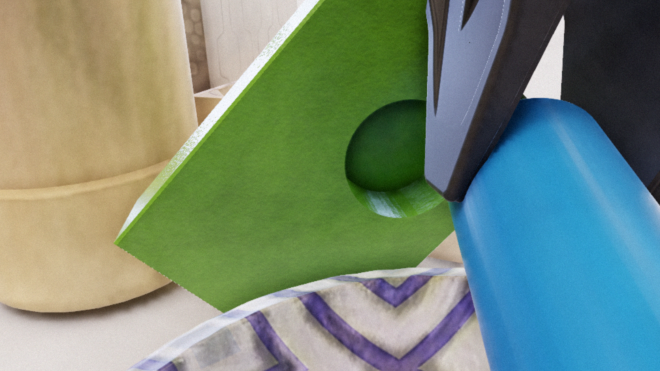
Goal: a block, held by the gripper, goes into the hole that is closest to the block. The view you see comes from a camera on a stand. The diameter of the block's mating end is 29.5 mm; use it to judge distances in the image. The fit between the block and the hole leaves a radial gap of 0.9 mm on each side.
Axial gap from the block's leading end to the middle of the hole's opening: 28.2 mm
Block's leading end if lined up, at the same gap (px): [449, 207]
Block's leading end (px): [519, 163]
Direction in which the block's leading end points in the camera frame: [0.05, -0.64, 0.76]
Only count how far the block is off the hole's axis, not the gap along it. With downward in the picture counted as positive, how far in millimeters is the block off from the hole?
-8.6 mm
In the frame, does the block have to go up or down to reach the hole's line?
It has to go down in the frame.
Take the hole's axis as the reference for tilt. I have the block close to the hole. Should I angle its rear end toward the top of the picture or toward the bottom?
Top
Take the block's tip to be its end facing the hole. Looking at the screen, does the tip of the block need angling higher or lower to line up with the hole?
Lower
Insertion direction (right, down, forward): [-0.12, -0.37, 0.92]
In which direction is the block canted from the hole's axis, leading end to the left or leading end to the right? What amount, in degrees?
Right, 9 degrees
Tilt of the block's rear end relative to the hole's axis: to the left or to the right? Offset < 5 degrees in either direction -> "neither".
Left
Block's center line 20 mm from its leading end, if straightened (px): [586, 205]
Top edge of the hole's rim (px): [410, 99]
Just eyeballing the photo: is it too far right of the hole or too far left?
It's too far right.
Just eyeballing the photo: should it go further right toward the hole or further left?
It should go further left.
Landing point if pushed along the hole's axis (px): [460, 126]
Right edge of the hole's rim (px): [466, 159]
